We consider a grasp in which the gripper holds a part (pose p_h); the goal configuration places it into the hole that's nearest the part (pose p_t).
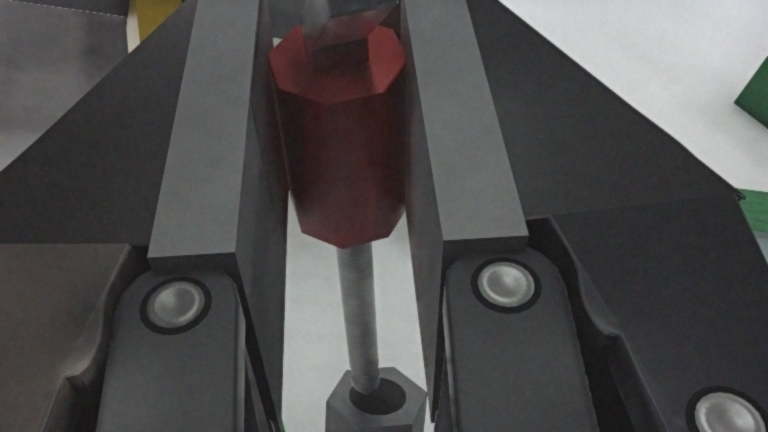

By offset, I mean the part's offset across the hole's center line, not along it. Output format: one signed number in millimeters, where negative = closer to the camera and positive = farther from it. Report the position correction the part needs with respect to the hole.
0.8
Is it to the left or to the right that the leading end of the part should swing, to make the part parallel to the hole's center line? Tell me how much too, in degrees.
Left, 3.8 deg
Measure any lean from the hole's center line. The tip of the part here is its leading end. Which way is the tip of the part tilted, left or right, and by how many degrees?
Right, 3.8 degrees
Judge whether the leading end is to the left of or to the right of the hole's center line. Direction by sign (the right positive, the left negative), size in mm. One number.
-2.1
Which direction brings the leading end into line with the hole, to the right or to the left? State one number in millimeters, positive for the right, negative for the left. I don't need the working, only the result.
2.1
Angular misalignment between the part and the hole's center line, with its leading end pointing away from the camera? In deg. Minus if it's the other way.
23.6
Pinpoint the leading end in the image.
[366, 389]
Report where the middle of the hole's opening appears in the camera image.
[377, 395]
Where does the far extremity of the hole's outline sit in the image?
[378, 377]
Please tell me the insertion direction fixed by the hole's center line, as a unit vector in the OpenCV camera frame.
[-0.06, 0.90, 0.44]
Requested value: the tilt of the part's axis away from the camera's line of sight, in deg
27.4 deg
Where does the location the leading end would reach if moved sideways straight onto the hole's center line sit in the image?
[378, 387]
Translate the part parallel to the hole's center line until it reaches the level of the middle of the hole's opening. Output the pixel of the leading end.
[365, 397]
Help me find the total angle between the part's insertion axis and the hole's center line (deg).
23.9 deg
